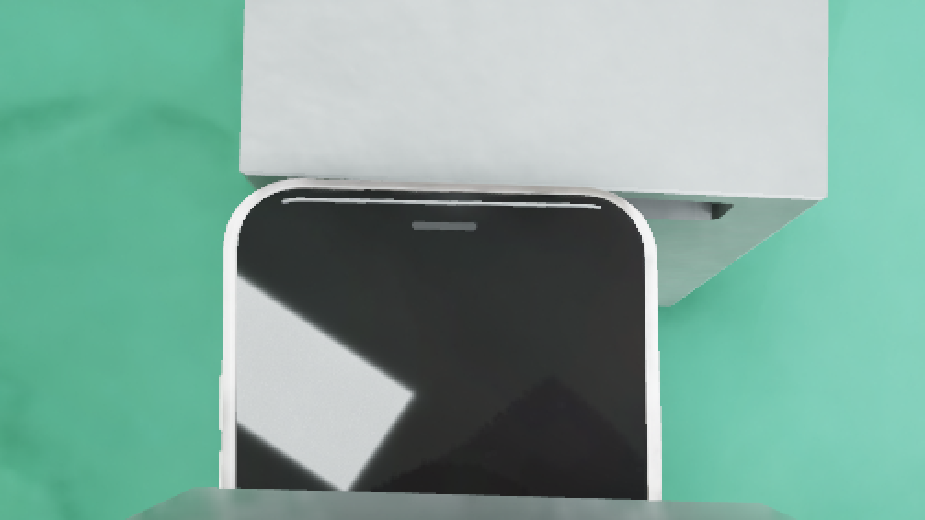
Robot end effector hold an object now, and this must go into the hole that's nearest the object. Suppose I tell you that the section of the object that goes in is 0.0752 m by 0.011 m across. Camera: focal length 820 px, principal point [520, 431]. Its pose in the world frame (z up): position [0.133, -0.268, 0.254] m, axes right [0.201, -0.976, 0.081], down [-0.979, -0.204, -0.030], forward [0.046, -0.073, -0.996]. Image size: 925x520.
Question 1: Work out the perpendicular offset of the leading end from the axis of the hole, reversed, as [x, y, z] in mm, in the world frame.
[3.0, -16.1, -10.6]

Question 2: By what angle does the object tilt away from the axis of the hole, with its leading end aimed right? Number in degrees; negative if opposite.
-1

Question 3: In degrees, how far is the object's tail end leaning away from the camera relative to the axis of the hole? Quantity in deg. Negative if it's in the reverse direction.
-1

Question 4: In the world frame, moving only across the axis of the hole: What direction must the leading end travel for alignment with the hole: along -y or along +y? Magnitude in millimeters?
16.1 mm -y

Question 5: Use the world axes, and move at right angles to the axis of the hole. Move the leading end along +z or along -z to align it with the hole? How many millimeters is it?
10.6 mm -z

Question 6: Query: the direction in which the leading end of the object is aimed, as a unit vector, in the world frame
[0.98, 0.20, -0.01]

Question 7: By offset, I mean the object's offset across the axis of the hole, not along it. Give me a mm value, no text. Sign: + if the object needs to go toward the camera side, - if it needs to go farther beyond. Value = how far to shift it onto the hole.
-11.2

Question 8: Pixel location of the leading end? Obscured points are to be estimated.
[445, 188]

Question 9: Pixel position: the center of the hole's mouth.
[531, 204]

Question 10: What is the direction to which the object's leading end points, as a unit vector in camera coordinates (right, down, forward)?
[0.00, -1.00, 0.04]

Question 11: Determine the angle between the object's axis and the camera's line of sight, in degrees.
71

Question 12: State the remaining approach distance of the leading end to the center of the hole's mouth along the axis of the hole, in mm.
1.2 mm

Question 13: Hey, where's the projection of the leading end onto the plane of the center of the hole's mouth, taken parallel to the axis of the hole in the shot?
[445, 182]

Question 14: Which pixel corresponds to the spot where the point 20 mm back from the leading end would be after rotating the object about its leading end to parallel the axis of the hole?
[442, 300]
